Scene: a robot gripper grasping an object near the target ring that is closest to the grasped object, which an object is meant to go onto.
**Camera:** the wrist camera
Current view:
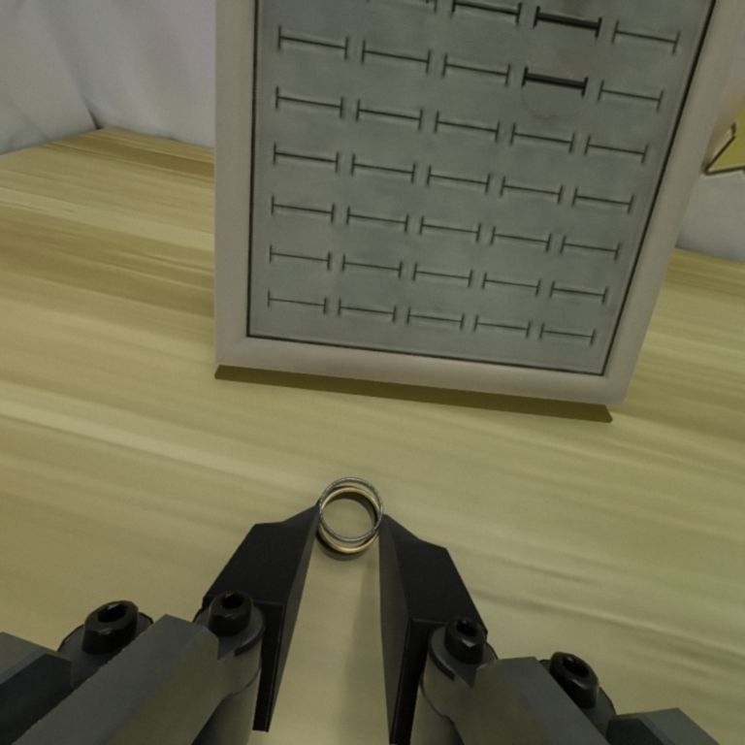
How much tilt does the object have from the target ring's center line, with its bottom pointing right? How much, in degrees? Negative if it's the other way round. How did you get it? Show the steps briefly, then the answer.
Bottom at (350, 510)
10 mm back along its center line: (353, 497)
If it were straight, that would be at (353, 496)
The difference has a component of 0.2 px left
At about 3.25 px/mm, that's 0.2 / 3.25 = 0.1 mm
Its rear end leans asin(0.1 / 10) = 1° that way, so its bottom points right
Answer: 1

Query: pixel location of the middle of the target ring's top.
(350, 516)

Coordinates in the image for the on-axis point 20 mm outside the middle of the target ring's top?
(356, 489)

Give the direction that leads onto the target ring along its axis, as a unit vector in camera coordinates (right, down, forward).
[-0.13, 0.69, 0.71]

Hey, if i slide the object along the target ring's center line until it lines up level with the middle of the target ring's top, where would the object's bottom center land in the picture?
(349, 513)
